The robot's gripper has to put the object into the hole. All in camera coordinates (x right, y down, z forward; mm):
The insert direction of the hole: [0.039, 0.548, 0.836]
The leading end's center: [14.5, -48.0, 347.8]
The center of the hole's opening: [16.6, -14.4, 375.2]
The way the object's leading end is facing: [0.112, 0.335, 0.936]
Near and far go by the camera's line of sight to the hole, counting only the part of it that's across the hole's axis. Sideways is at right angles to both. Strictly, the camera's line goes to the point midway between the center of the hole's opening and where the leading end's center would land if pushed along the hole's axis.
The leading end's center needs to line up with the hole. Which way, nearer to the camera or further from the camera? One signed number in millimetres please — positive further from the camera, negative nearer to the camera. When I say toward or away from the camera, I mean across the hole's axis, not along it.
-13.1
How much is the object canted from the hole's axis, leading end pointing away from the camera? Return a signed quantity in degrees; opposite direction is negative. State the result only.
14
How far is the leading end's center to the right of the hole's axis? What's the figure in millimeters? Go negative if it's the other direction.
-0.7
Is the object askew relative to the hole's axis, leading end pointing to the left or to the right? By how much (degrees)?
4 deg right
